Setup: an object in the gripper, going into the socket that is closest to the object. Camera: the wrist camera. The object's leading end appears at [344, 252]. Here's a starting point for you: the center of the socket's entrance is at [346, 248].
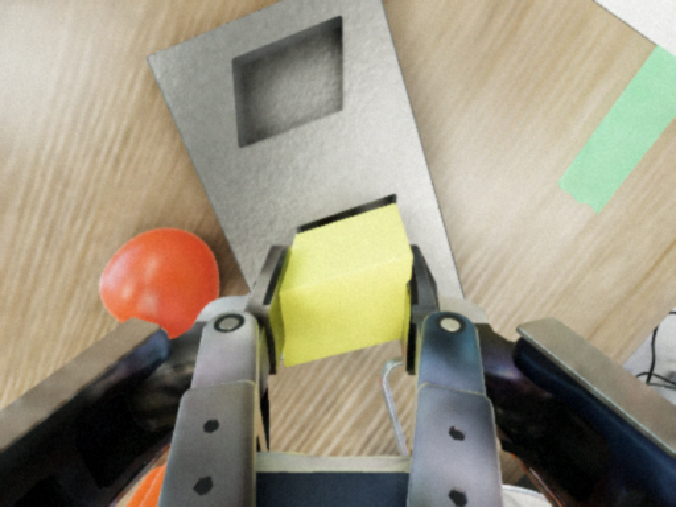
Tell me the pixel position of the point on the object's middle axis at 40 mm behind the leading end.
[342, 315]
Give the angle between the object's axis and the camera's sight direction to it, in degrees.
27 deg
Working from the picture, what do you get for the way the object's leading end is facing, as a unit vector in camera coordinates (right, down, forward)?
[0.03, -0.46, 0.89]
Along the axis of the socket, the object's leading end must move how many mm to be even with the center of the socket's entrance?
5.2 mm
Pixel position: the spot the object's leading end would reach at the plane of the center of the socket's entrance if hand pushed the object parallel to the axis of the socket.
[344, 248]
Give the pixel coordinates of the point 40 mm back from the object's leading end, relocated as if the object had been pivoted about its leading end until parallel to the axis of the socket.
[344, 292]
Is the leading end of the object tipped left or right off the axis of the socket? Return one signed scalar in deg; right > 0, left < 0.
1
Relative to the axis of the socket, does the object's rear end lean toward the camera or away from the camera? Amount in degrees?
away, 11 deg
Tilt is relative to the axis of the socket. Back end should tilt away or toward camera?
toward
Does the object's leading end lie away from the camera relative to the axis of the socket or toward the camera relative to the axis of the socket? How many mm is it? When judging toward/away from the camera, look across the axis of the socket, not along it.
away, 0.4 mm
